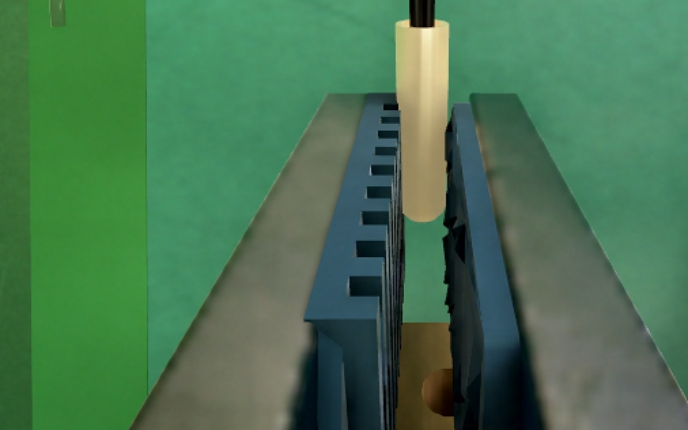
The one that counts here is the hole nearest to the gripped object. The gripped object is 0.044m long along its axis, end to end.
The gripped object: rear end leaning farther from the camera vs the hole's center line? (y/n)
yes
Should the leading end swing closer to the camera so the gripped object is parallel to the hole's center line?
no
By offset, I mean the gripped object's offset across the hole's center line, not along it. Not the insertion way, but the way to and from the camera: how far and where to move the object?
9 mm closer to the camera
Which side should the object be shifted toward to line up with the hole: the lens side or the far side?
the lens side
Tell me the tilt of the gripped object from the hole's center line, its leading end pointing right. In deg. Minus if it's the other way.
1
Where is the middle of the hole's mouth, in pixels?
(450, 391)
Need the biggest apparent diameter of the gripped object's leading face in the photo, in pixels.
46 px
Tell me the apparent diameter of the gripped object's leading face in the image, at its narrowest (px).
21 px
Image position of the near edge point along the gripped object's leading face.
(421, 226)
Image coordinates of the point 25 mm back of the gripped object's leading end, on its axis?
(422, 5)
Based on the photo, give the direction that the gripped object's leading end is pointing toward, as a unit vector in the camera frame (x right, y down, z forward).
[-0.01, 0.93, 0.38]
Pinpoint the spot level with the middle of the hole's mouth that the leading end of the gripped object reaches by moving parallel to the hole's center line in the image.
(420, 337)
